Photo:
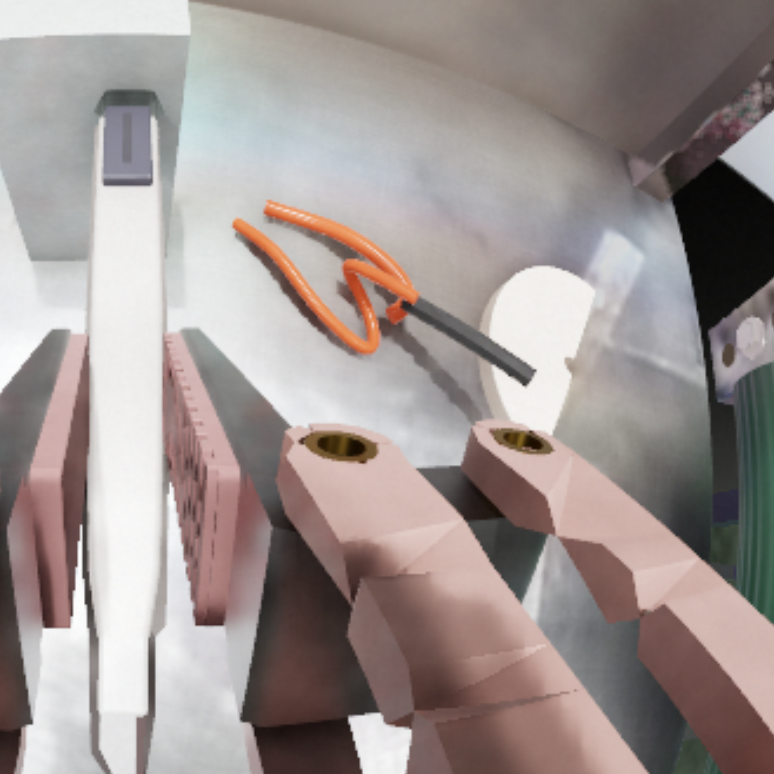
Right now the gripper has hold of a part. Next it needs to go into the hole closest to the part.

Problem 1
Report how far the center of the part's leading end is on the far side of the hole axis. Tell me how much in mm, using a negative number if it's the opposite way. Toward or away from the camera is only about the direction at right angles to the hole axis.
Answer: 0.3

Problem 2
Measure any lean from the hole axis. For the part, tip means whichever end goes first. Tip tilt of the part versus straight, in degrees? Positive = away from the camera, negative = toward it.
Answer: +8°

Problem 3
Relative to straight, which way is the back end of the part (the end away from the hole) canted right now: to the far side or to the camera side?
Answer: Camera side

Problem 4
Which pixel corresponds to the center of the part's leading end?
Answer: [126, 117]

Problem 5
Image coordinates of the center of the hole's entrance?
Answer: [128, 104]

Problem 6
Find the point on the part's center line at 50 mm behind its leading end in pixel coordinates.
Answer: [125, 263]

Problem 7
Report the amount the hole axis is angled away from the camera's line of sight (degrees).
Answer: 46 degrees

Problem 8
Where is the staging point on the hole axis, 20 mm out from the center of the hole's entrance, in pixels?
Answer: [128, 159]

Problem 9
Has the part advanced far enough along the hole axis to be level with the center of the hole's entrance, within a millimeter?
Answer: No

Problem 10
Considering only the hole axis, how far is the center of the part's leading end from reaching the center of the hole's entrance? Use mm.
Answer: 4.8 mm

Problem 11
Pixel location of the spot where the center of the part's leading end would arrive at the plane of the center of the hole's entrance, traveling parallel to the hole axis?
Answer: [126, 105]

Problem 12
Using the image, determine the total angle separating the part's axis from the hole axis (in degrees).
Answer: 8 degrees
